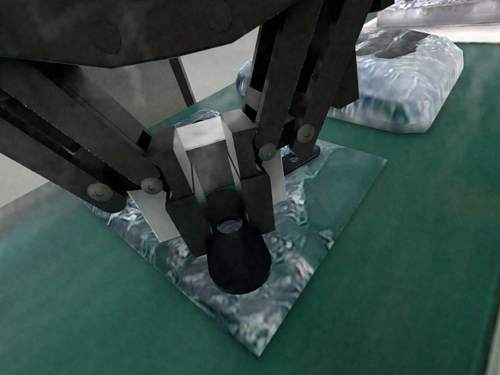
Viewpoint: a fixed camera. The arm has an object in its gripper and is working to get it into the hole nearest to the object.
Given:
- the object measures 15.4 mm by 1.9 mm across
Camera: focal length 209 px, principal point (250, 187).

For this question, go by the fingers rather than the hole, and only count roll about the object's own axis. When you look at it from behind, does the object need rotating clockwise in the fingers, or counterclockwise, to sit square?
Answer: counterclockwise

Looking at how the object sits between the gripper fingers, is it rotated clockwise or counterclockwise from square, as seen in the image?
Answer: Clockwise

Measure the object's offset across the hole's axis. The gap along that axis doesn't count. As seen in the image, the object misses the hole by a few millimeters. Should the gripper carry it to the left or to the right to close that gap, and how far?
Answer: To the right, 0.8 mm

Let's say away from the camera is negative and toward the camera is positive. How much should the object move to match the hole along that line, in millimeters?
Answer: -1.9 mm

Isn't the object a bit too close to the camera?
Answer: Yes

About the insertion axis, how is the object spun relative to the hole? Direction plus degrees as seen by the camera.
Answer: CW 6°
